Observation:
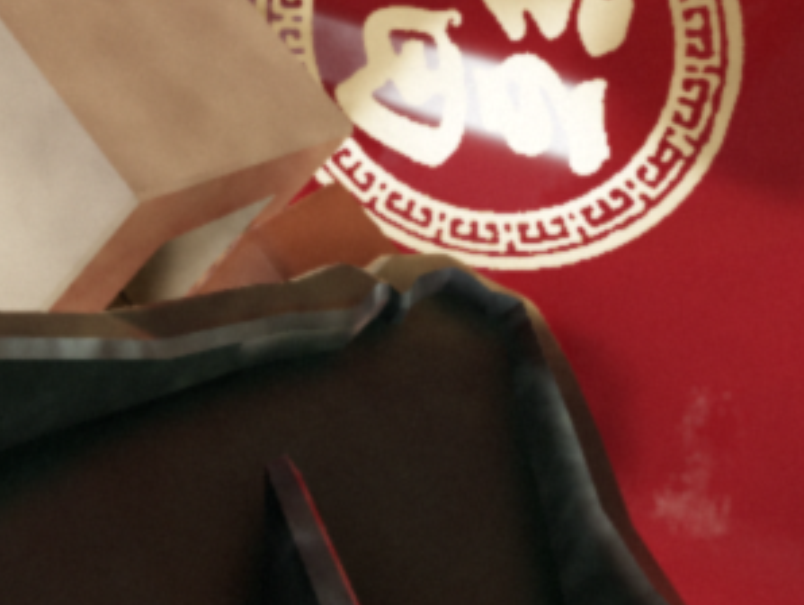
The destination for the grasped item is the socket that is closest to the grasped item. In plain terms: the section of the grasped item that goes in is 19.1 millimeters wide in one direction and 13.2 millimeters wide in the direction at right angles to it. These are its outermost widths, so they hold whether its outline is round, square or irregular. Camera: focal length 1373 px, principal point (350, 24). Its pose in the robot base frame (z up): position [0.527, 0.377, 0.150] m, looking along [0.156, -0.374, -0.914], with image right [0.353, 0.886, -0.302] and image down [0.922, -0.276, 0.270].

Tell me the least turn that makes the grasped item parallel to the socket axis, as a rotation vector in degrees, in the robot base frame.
[-1, 3, -2]
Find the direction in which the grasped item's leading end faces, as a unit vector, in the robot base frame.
[-0.81, -0.49, -0.32]
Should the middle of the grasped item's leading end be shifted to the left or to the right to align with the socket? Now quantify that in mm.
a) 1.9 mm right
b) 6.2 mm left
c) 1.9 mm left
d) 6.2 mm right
b
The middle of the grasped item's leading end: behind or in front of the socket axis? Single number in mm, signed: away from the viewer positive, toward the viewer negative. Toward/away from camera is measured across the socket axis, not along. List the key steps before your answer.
Leading end at (232, 260), socket at (159, 287)
Gap along the axis ≈ 4.0 mm
Pushed straight in, it lands at (203, 223)
Its miss has a component of 23.4 px toward the viewer
Scale that way ≈ 2.71 px/mm
Offset = 23.4 / 2.71 = 8.6 mm
Final answer: -8.6
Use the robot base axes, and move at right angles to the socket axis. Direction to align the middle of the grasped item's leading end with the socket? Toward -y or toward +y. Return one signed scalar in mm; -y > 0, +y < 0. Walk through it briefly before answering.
Move to the right ≈ -6.2 mm, along [-0.24, 0.78, -0.58]
Move away from the viewer ≈ 8.6 mm, along [0.47, -0.42, -0.77]
y: -6.2 × 0.78 + 8.6 × -0.42 = -8.4 mm
Final answer: 8.4
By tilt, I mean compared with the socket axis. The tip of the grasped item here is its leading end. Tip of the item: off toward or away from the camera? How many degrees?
Away, 4°
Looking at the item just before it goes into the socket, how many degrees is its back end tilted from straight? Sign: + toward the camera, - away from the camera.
+4°
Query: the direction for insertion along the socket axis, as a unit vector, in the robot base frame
[-0.85, -0.46, -0.27]
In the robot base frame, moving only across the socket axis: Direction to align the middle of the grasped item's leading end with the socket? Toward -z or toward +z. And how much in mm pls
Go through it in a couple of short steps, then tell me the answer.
Move to the right ≈ -6.2 mm, along [-0.24, 0.78, -0.58]
Move away from the viewer ≈ 8.6 mm, along [0.47, -0.42, -0.77]
z: -6.2 × -0.58 + 8.6 × -0.77 = -3.0 mm
Final answer: -z, 3.0 mm
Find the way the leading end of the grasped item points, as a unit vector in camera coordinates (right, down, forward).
[-0.62, -0.70, 0.35]
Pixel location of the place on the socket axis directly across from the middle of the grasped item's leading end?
(186, 322)
